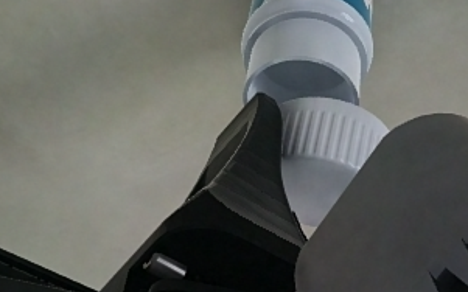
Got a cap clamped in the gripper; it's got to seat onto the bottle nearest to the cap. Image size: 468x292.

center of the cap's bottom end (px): [326, 139]
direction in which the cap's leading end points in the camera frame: [0.20, -0.82, 0.53]
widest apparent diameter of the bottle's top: 117 px
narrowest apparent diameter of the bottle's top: 88 px
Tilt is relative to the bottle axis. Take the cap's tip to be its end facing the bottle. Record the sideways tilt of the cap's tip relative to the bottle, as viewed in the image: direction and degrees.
Right, 5.5°
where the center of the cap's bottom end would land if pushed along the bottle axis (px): [327, 128]
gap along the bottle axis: 4.3 mm
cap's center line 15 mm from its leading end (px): [317, 185]
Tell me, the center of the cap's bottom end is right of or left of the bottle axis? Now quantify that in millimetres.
right, 7.9 mm
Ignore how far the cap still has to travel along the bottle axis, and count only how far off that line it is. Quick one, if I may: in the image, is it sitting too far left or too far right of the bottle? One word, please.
right
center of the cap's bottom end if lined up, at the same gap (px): [299, 113]
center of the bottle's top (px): [300, 103]
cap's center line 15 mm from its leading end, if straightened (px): [323, 180]
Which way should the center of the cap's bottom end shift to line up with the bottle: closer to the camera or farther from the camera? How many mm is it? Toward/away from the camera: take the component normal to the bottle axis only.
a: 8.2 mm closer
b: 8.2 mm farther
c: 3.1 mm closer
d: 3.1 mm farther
a
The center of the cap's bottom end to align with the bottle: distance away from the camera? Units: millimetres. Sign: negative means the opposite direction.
-8.2
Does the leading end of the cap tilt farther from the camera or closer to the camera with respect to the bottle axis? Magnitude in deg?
closer, 10.7 degrees
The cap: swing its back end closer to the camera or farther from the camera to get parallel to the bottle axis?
closer
